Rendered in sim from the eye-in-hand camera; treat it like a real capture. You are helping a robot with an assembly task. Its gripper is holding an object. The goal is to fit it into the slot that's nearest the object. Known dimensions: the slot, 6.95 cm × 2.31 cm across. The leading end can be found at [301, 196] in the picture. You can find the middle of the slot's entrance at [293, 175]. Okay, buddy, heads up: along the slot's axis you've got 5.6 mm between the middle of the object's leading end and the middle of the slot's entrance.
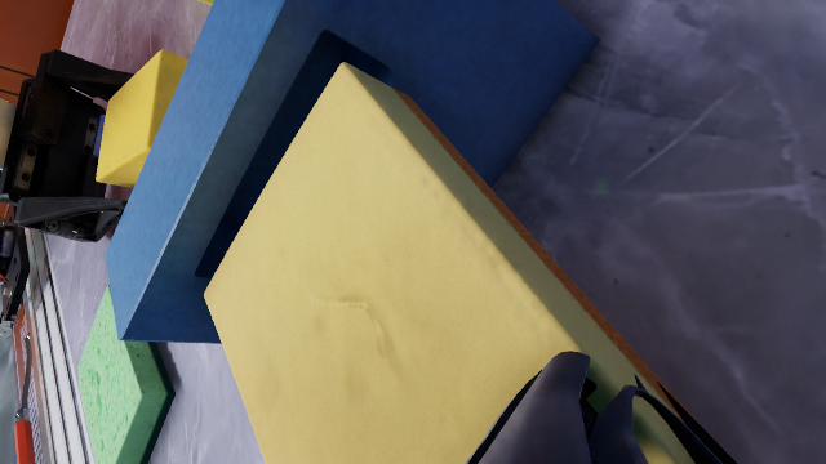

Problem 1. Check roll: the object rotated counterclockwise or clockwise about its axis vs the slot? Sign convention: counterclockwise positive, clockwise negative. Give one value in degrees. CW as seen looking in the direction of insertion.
0

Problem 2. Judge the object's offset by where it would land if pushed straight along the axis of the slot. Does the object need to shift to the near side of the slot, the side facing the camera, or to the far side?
near

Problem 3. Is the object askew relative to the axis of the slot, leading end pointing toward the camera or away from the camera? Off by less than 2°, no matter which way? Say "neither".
Toward

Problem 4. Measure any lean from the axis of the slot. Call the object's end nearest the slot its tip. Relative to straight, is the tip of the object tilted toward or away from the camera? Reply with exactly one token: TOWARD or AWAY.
TOWARD

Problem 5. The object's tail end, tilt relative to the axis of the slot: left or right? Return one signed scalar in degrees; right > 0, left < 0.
0

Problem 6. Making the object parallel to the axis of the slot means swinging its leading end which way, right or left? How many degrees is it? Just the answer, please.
0°
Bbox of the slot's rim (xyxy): [191, 27, 402, 285]
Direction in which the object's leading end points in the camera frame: [-0.48, -0.67, 0.57]
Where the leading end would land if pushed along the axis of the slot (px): [294, 182]
